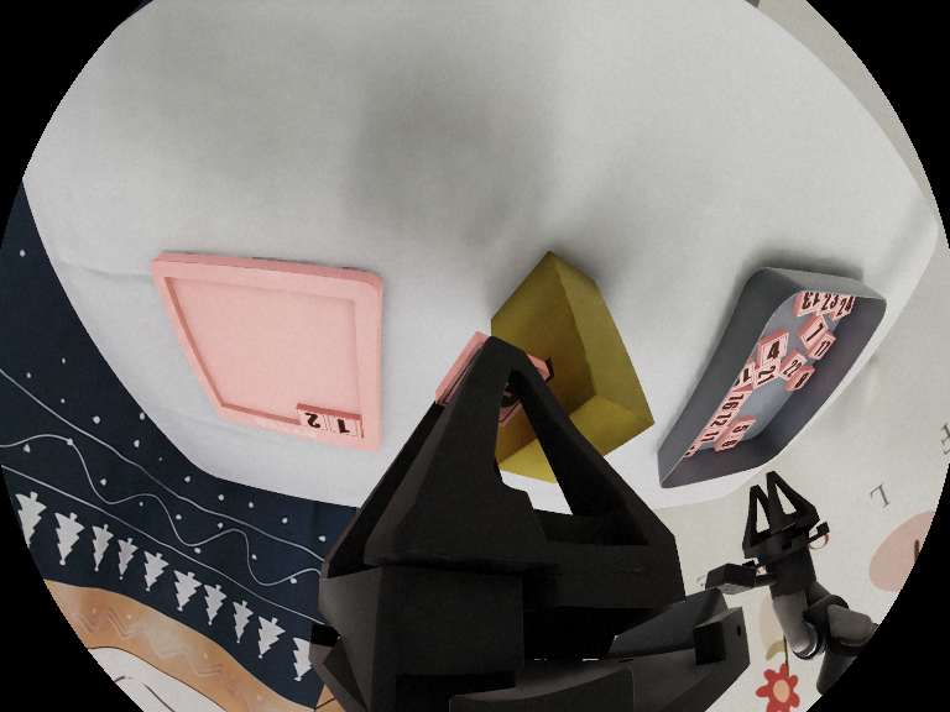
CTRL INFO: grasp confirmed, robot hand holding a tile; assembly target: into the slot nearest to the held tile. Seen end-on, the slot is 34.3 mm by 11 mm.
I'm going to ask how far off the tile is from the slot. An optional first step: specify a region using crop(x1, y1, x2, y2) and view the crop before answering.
crop(410, 270, 640, 500)
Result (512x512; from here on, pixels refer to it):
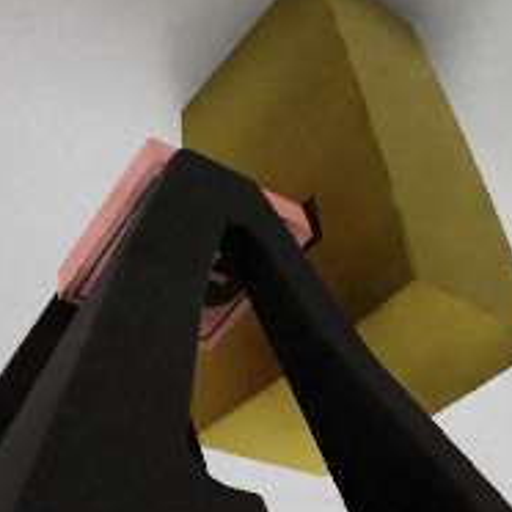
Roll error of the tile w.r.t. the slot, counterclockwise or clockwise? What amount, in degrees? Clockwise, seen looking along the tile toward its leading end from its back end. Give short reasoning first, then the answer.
Across its leading end, its midline runs from (206, 337) to (309, 219)
Matched to the slot, that would run from (204, 325) to (313, 232)
So it's rolled about 11° counterclockwise
So: counterclockwise, 11 degrees
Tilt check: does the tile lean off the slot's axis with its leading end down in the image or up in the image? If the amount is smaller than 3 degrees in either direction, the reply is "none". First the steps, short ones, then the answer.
Leading end at (255, 282)
30 mm back along its center line: (100, 220)
If it were straight, that would be at (100, 217)
The difference has a component of 3.0 px down in the image
At about 6.53 px/mm, that's 3.0 / 6.53 = 0.5 mm
Its back end leans asin(0.5 / 30) = 1° that way, so its leading end points up in the image
So: none
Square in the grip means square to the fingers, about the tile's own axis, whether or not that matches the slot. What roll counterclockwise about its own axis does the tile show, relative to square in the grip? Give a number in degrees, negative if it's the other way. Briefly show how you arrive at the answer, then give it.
Across its leading end, its midline runs from (206, 337) to (309, 219)
Square in the fingers, that would run from (204, 325) to (313, 232)
So it's rolled about 11° counterclockwise
So: +11
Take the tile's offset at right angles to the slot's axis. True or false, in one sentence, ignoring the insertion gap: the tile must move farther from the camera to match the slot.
True, it must move farther from the camera.
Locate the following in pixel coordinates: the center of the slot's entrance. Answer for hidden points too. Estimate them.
(258, 268)
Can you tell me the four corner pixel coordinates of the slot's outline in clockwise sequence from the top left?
(205, 292), (313, 193), (322, 238), (207, 336)
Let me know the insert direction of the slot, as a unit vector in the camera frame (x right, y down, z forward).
[0.85, 0.38, 0.36]
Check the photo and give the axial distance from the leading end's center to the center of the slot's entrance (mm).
7.1 mm
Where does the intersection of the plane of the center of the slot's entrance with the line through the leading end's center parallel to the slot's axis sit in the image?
(287, 295)
